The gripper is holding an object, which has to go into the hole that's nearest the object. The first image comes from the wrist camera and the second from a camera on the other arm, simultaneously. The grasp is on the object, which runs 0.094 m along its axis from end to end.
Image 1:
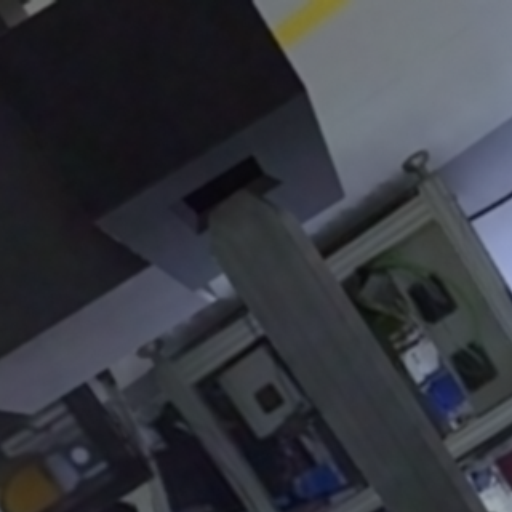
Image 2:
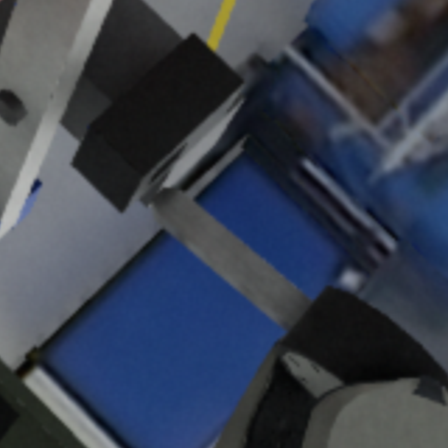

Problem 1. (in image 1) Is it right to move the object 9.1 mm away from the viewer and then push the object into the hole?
Not yet. Swing the object's rear end 4° toward the viewer, pivoting on its leading end. Roll it 12° clockwise, as seen from its rear end. Then make that move, and push it straight in.
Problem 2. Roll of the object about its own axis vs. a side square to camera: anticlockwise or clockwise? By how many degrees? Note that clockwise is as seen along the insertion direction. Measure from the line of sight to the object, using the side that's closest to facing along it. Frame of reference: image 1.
anticlockwise, 14°
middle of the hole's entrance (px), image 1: [228, 193]
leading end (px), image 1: [232, 202]
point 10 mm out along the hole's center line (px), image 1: [275, 265]
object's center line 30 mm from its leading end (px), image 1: [382, 425]
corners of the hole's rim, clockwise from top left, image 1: [172, 205], [260, 150], [279, 182], [199, 232]
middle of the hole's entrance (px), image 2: [168, 163]
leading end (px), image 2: [156, 195]
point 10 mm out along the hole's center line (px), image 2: [194, 189]
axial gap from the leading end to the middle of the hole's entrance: 4.1 mm
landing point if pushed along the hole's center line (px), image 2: [145, 184]
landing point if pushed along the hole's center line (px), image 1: [211, 169]
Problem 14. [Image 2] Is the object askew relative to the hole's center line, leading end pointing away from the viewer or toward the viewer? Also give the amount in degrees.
toward, 1°
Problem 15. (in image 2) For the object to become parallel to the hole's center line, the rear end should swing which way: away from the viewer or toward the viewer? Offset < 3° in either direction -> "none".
none
